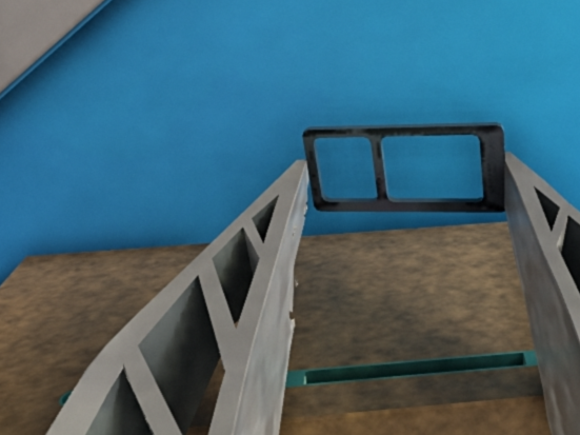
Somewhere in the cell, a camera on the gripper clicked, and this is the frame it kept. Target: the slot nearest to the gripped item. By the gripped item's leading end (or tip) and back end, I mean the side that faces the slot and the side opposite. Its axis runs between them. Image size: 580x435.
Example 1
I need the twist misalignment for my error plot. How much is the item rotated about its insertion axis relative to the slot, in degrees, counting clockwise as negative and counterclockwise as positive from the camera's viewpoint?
-10°
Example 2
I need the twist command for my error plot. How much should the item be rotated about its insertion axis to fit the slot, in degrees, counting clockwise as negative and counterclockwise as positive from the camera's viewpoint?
10°
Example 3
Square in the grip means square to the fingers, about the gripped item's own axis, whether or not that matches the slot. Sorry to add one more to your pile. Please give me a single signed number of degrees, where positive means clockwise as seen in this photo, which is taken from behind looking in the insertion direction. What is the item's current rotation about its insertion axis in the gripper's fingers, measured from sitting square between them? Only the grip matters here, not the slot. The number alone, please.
9
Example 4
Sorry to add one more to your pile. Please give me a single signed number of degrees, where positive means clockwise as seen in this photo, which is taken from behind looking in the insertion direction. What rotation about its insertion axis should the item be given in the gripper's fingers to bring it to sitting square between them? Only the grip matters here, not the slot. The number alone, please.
-9
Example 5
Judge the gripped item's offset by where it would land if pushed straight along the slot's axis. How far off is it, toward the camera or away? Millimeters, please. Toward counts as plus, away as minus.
-13 mm
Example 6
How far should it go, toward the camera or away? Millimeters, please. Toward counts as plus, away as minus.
+13 mm
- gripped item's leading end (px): [410, 210]
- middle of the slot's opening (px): [416, 368]
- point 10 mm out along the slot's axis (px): [413, 307]
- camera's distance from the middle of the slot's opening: 11.7 cm
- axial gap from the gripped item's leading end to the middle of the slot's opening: 19 mm
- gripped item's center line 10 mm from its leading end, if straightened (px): [407, 150]
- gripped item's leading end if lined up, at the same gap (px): [410, 254]
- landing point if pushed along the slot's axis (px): [415, 313]
